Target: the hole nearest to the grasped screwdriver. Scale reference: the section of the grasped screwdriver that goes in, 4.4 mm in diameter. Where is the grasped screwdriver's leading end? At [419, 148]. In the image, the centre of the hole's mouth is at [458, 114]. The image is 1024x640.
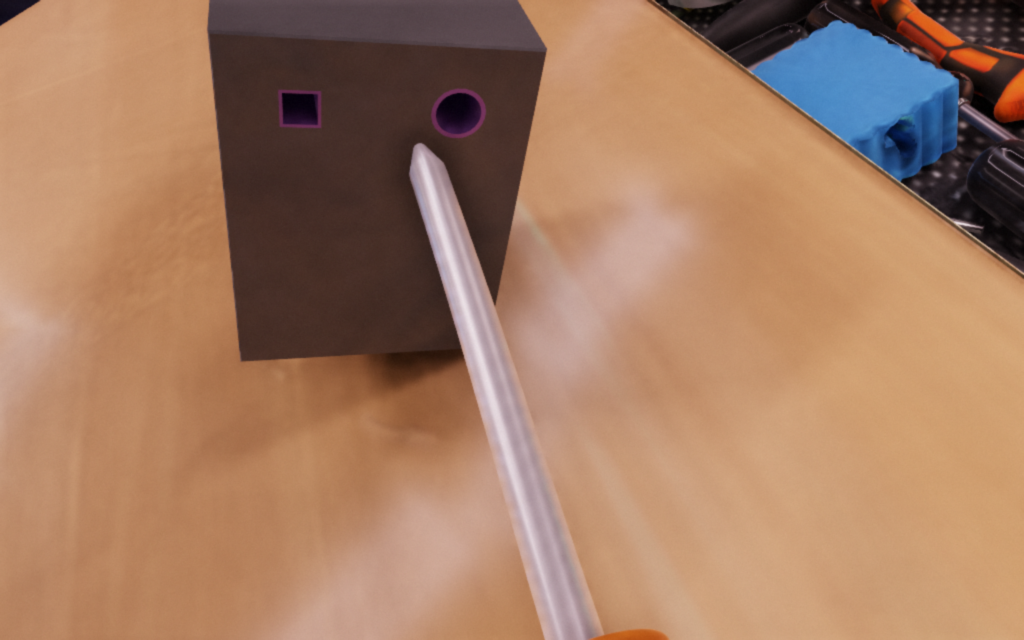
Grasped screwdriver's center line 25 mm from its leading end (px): [469, 302]
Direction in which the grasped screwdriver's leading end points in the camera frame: [-0.28, -0.76, 0.58]
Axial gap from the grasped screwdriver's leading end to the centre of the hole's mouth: 11 mm
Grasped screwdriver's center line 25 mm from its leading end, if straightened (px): [459, 282]
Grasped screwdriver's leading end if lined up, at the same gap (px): [475, 157]

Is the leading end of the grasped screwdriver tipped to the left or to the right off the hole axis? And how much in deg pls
1 deg left

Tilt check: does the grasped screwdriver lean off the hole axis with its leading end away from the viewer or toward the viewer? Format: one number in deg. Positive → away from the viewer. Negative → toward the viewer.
-8

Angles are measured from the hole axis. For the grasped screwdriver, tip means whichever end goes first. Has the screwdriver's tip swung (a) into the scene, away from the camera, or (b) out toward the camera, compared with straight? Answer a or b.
b

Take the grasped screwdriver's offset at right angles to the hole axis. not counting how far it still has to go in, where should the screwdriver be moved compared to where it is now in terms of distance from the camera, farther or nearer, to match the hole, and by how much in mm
farther, 4 mm
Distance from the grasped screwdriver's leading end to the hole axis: 7 mm
